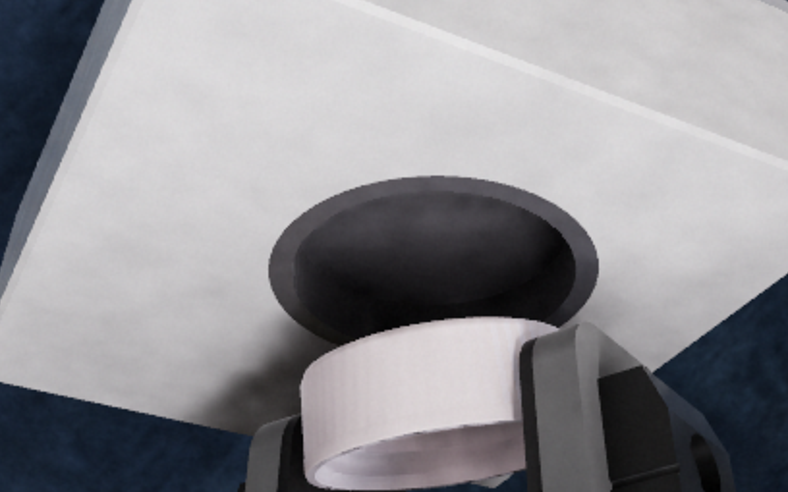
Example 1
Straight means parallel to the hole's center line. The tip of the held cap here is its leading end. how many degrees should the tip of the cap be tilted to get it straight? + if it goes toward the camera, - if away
-13°
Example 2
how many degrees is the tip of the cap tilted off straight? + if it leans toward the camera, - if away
+13°
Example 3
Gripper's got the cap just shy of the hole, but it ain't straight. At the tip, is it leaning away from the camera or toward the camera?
Toward
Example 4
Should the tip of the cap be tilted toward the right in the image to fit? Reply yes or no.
yes
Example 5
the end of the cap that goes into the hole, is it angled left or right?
left
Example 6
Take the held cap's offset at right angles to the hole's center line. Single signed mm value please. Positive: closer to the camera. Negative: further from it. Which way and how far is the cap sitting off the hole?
-7.0
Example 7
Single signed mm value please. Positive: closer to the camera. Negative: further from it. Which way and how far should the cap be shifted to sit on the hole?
7.0
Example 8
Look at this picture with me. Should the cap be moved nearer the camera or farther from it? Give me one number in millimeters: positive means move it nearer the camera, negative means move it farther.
+7.0 mm
